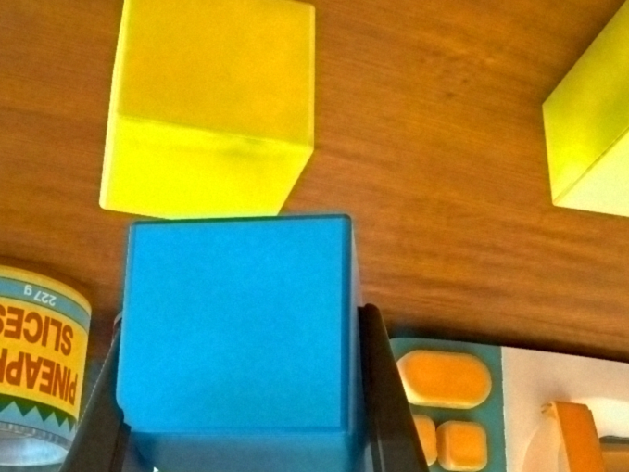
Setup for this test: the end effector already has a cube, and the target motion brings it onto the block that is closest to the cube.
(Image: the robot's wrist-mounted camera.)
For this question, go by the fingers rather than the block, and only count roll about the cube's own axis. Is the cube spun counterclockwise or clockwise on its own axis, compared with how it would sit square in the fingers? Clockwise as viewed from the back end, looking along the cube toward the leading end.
counterclockwise

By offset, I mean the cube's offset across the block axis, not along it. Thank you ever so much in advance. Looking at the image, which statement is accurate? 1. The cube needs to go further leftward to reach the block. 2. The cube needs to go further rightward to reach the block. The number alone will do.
1

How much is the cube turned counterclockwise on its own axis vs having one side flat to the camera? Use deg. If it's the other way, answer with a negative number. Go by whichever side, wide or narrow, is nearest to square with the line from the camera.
10

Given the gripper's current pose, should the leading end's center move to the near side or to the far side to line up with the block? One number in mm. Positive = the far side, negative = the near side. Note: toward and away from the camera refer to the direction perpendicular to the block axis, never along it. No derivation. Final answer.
10.6

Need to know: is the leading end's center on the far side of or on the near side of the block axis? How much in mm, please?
near side, 10.6 mm

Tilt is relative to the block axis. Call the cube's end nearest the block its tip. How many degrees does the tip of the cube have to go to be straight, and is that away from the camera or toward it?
2°, away from the camera

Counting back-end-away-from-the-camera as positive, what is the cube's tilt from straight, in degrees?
2 degrees

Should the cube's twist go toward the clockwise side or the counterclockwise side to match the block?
clockwise

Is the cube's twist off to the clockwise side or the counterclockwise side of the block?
counterclockwise
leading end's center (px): (255, 259)
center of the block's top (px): (199, 182)
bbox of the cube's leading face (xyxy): [128, 210, 362, 299]
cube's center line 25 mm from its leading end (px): (247, 428)
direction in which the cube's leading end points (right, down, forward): [0.02, -0.93, 0.37]
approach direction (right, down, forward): [0.02, -0.92, 0.40]
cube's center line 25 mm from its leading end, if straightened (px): (248, 427)
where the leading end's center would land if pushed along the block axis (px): (260, 151)
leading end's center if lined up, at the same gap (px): (191, 286)
